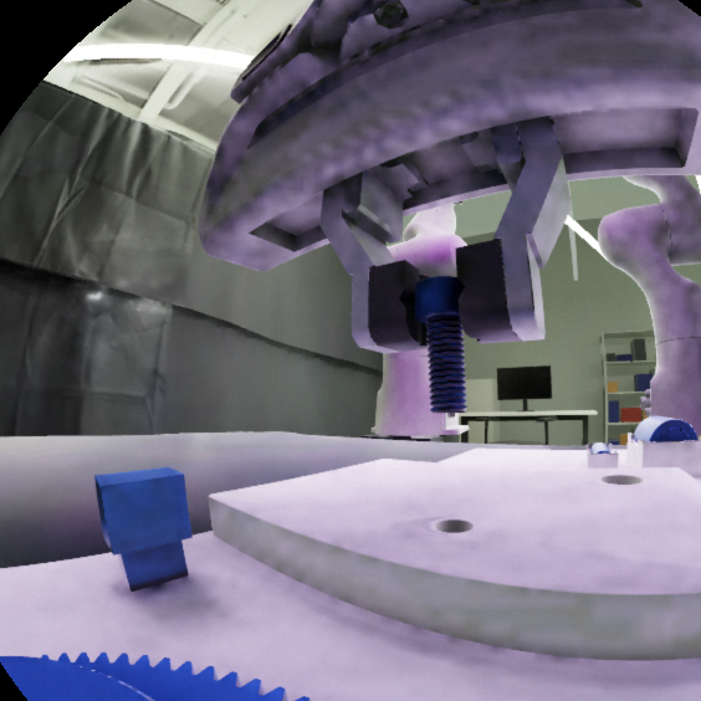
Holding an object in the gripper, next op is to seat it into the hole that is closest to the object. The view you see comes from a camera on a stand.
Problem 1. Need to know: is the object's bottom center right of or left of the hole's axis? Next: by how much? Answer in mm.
left, 1.3 mm
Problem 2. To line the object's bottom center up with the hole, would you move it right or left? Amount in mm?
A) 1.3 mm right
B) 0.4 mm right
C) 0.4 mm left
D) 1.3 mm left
A
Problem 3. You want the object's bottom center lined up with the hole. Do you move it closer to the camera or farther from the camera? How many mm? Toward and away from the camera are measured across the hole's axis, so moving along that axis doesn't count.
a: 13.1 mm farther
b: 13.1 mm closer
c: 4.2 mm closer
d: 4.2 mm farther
d
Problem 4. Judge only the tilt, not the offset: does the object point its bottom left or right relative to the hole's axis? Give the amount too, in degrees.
0°
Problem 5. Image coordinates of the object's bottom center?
[448, 412]
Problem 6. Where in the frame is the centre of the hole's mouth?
[453, 525]
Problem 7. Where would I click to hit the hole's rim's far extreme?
[453, 519]
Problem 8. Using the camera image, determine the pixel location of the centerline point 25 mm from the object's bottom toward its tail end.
[445, 298]
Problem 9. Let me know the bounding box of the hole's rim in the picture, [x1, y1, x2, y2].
[435, 519, 472, 532]
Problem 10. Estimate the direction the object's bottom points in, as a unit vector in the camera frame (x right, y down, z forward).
[0.01, 1.00, -0.01]
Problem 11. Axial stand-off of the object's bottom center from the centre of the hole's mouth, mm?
26.8 mm
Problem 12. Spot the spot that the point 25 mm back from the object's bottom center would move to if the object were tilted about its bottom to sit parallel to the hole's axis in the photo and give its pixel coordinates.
[445, 299]
